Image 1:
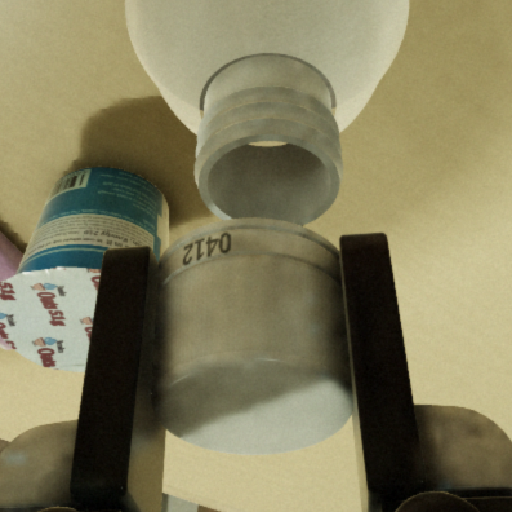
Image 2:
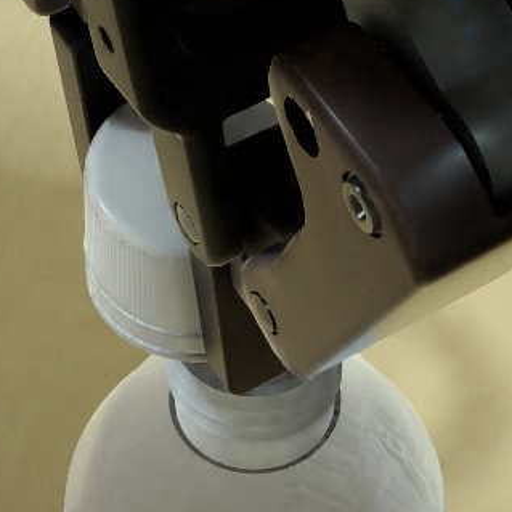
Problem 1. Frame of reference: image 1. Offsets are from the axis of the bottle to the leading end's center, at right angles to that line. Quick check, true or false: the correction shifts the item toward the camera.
True
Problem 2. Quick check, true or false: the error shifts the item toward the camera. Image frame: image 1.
False
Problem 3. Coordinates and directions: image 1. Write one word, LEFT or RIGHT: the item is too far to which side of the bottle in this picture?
LEFT
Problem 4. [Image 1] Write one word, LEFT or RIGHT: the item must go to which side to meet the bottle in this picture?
RIGHT
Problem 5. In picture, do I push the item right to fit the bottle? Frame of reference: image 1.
Yes
